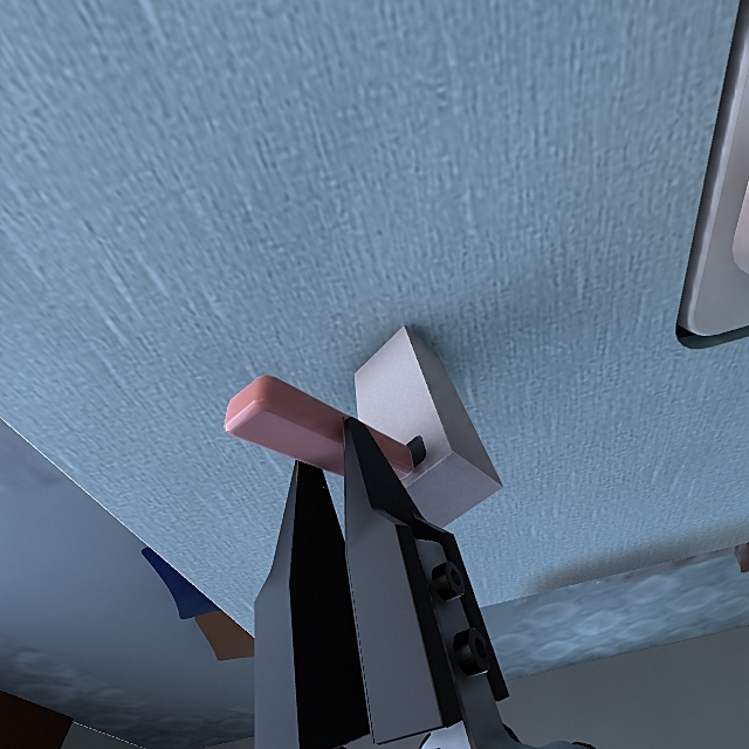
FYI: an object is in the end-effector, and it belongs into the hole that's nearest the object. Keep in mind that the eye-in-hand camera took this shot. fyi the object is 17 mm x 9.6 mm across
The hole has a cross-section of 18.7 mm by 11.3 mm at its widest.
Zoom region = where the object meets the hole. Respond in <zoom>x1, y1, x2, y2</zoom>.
<zoom>190, 290, 450, 550</zoom>
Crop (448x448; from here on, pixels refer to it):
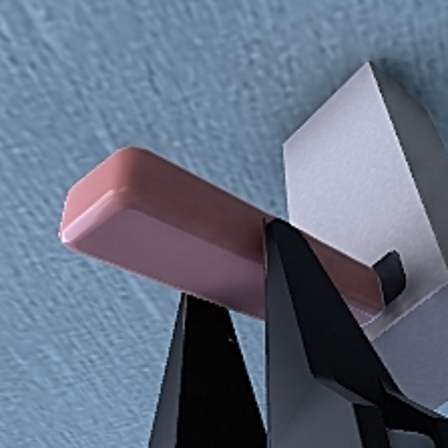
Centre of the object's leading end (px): (353, 309)
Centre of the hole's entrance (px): (367, 294)
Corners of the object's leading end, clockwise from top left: (320, 302), (382, 272), (390, 317), (325, 346)
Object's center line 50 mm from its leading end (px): (134, 211)
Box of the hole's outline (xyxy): [331, 245, 409, 343]
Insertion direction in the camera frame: [0.73, 0.54, 0.43]
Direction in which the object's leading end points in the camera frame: [0.65, 0.44, 0.62]
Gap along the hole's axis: 1.4 mm
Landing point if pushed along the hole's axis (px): (359, 312)
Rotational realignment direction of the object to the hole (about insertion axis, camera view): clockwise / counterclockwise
counterclockwise
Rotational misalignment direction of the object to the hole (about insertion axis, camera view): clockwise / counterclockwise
clockwise
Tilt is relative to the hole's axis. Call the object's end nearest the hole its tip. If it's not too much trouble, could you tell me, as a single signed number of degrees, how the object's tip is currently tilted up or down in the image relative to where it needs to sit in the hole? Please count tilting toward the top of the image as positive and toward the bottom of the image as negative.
+4.7°
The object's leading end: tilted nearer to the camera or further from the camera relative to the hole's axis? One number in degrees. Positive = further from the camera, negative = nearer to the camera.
+12.3
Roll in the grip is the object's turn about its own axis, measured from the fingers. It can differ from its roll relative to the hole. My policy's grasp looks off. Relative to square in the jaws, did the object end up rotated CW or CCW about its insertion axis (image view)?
CW
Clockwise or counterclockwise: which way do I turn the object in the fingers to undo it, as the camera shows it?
counterclockwise
